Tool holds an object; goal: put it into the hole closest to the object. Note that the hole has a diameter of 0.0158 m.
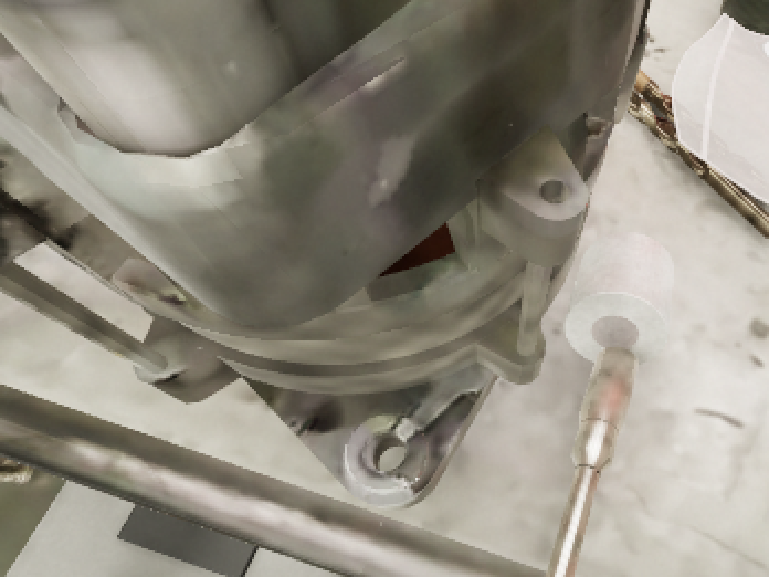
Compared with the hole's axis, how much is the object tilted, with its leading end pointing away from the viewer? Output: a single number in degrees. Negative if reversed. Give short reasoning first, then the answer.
Leading end at x=617, y=360
50 mm back along its center line: x=584, y=485
If it were straight, that would be at x=595, y=487
The difference has a component of 1.1 px away from the viewer
At about 1.62 px/mm, that's 1.1 / 1.62 = 0.7 mm
Its tail end leans asin(0.7 / 50) = 1° that way, so its leading end points toward the viewer
So: -1
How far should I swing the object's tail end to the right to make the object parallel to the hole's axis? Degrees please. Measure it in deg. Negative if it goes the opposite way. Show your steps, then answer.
Leading end at x=617, y=360
50 mm back along its center line: x=584, y=485
If it were straight, that would be at x=595, y=487
The difference has a component of 11.3 px to the left
At about 3.51 px/mm, that's 11.3 / 3.51 = 3.2 mm
Its tail end leans asin(3.2 / 50) = 4° that way, so its leading end points to the right
So: 4
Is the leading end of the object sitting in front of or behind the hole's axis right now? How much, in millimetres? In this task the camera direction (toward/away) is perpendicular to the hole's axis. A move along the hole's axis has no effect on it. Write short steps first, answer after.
Leading end at x=617, y=360, hole at x=614, y=333
Gap along the axis ≈ 1.7 mm
Pushed straight in, it lands at x=618, y=356
Its miss has a component of 22.4 px away from the viewer
Scale that way ≈ 2.06 px/mm
Offset = 22.4 / 2.06 = 10.9 mm
So: Behind, 10.9 mm
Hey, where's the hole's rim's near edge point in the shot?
x=617, y=315
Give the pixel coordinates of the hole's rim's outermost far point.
x=611, y=349
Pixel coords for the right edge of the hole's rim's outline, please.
x=638, y=337
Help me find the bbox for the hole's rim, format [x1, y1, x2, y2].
[590, 315, 639, 350]
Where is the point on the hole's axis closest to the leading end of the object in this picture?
x=613, y=336
